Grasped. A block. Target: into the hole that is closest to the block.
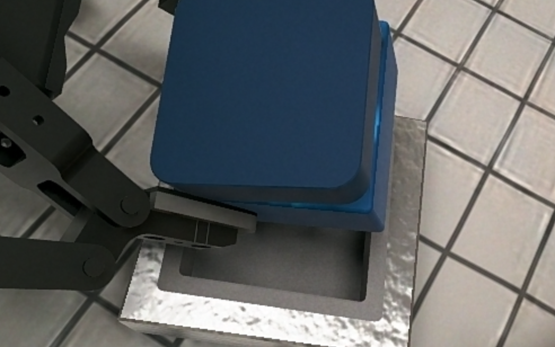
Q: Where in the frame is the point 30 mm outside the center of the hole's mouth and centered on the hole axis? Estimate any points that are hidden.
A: (284, 167)
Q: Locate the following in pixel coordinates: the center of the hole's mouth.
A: (285, 201)
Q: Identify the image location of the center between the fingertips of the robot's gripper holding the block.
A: (253, 126)
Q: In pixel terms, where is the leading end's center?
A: (305, 140)
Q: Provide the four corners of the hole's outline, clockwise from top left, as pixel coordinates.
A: (213, 111), (383, 141), (364, 302), (169, 273)
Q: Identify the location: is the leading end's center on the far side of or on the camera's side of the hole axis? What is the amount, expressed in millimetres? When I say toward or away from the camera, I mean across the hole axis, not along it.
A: 19.0 mm to the far side
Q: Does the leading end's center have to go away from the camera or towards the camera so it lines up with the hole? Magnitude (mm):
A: 19.0 mm towards
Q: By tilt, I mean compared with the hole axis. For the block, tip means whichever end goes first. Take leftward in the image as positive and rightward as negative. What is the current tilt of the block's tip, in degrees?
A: -17°
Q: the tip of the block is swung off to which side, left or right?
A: right
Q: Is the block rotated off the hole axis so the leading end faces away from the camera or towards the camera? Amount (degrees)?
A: 9° away
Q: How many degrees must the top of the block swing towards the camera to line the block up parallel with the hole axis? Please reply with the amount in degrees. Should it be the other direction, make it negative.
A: -9
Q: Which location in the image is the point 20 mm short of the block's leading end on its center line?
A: (290, 119)
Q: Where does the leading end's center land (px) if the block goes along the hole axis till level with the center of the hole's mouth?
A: (304, 159)
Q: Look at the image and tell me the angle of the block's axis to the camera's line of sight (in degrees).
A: 26
